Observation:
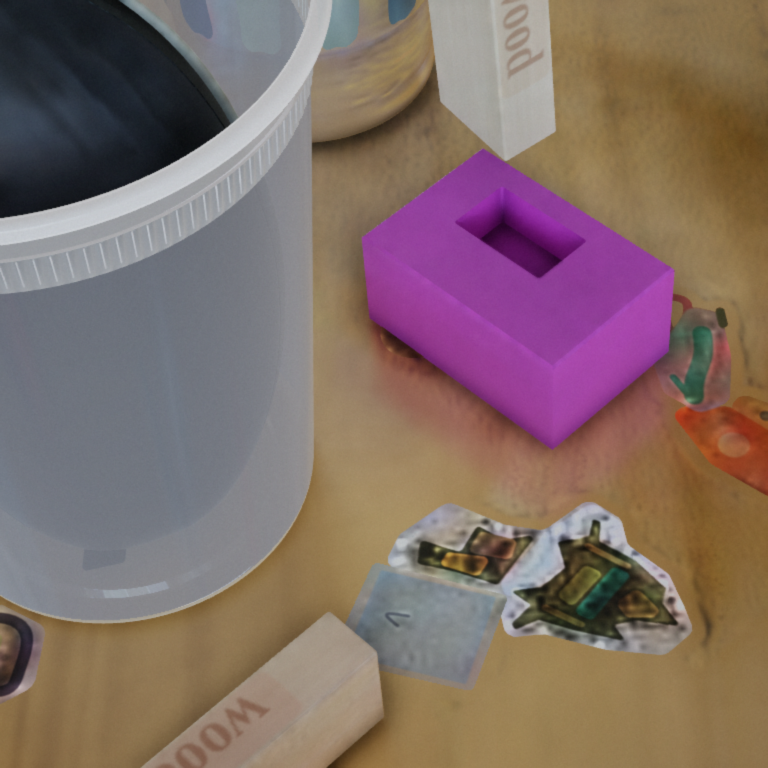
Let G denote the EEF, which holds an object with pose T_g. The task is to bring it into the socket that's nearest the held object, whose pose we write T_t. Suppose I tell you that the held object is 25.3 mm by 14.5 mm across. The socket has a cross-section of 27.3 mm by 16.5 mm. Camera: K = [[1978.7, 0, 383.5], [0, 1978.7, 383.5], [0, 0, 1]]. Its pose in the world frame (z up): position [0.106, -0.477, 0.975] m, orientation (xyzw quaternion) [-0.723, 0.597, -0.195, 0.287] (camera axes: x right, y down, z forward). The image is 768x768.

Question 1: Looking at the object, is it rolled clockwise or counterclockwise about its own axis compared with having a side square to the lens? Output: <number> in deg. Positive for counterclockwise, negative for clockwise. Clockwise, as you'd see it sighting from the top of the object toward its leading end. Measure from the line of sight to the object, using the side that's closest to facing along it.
33

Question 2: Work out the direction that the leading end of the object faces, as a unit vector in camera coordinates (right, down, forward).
[0.11, 0.60, 0.79]

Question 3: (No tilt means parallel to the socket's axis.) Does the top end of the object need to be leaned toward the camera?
No

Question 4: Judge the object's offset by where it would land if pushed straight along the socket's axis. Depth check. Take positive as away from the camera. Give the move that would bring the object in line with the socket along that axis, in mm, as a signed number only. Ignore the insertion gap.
-9

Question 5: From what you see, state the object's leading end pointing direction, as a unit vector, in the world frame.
[0.07, -0.04, -1.00]

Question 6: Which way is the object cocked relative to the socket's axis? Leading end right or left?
Right

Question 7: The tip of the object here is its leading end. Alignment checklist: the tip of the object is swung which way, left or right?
right

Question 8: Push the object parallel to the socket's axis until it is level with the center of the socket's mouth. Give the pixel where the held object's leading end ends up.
(499, 204)

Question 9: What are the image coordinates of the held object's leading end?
(497, 116)

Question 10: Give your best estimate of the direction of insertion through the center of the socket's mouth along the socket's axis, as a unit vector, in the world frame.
[0.00, 0.00, -1.00]

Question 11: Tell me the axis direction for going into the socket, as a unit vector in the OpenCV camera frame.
[0.06, 0.65, 0.76]

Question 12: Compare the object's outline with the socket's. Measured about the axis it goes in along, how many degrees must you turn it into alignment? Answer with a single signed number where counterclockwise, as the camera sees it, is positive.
+10 degrees

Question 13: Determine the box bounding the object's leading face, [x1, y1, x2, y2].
[439, 72, 557, 163]

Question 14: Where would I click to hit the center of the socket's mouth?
(520, 231)

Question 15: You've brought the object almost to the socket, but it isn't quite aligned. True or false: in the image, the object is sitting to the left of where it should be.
True

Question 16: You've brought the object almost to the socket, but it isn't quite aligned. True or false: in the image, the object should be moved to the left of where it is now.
False

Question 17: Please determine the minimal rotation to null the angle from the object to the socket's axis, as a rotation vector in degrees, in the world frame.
[2, 4, 0]

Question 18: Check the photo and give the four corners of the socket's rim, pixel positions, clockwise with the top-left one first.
(453, 222), (501, 186), (587, 240), (538, 278)

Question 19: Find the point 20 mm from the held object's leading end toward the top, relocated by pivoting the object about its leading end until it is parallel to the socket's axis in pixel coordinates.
(496, 48)

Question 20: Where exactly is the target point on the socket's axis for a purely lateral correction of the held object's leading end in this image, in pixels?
(519, 143)
